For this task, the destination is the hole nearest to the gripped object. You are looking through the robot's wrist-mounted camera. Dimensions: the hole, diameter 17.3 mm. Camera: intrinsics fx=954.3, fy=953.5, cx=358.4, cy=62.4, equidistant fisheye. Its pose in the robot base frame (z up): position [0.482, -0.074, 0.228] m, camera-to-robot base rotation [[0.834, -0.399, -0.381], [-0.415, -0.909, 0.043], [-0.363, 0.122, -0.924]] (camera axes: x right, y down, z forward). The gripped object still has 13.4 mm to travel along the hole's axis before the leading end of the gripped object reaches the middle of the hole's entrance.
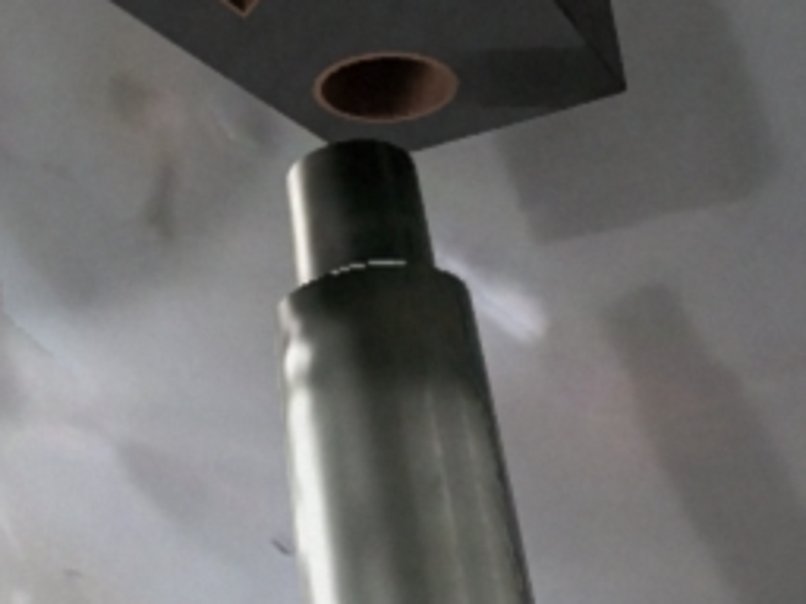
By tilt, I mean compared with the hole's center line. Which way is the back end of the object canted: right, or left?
It's canted right.
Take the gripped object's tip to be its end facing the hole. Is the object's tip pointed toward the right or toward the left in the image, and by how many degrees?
Toward the left, 6°
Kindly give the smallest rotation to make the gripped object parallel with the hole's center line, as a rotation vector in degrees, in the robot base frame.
[6, -7, -9]
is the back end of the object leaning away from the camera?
no
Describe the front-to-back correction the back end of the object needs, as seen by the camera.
Leaning away from the camera
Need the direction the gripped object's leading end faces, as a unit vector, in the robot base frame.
[-0.06, 0.76, -0.65]
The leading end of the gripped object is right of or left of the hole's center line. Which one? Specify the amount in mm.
4.8 mm left
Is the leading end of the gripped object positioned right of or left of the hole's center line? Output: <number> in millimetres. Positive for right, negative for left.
-4.8
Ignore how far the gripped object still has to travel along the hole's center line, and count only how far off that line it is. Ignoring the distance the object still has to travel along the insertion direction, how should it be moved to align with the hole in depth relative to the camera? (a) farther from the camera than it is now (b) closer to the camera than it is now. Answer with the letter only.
a
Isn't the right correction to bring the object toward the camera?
No
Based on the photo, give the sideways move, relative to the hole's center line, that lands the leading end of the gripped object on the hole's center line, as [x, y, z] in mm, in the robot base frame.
[3.3, -2.5, -2.8]
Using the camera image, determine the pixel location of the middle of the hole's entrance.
[385, 89]
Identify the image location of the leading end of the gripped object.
[352, 178]
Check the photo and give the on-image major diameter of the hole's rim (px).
130
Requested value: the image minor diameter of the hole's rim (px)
62
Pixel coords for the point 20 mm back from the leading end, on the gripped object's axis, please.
[373, 320]
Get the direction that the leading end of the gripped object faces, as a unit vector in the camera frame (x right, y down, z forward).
[-0.13, -0.74, 0.66]
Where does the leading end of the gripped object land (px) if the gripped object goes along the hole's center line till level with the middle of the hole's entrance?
[349, 85]
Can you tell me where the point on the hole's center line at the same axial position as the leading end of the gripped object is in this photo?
[389, 182]
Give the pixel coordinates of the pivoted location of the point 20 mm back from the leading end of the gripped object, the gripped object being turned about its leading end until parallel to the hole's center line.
[356, 333]
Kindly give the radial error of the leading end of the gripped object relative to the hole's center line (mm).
5.0
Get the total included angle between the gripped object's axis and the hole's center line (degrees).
13
